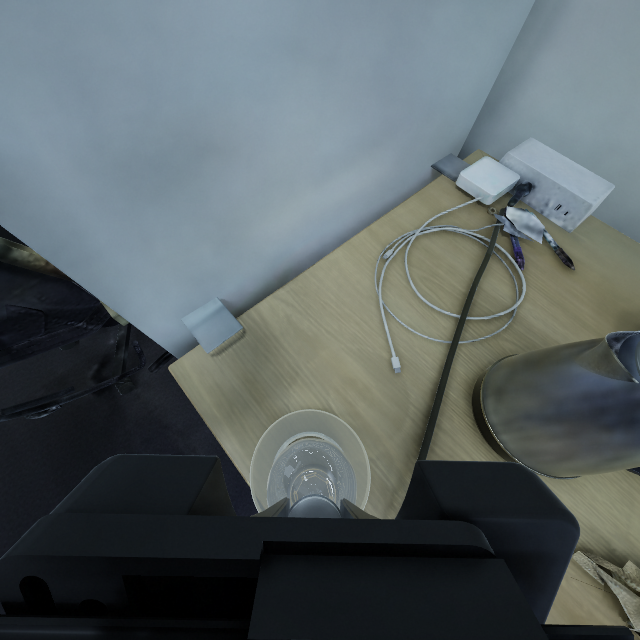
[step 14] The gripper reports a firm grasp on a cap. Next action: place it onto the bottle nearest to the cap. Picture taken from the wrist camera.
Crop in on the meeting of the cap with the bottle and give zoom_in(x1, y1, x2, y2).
zoom_in(220, 440, 410, 630)
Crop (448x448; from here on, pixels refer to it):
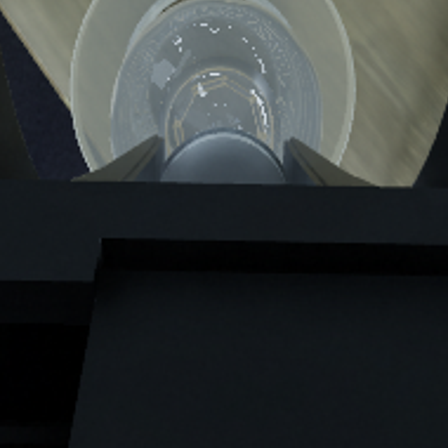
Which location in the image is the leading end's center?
(222, 213)
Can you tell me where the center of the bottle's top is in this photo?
(220, 131)
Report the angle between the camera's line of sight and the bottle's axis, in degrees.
6
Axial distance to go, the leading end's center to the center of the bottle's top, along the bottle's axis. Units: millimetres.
Hard to tell when looking along the axis: roughly 4 to 23 mm. A side view would help.
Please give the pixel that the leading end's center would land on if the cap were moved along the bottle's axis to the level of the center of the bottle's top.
(220, 192)
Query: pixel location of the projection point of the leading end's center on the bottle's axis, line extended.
(221, 144)
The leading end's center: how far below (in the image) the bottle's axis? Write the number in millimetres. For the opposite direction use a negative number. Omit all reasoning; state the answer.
+12
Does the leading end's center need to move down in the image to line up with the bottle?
No
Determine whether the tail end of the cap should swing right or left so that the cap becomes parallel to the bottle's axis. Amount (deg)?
Unclear from this view: probably between 29° left and 6° right. I'd look again from closer, or from another side.
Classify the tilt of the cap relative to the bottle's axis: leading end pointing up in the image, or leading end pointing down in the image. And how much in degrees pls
Unclear from this view: somewhere between 2° up and 33° down. A closer look or another angle would help.
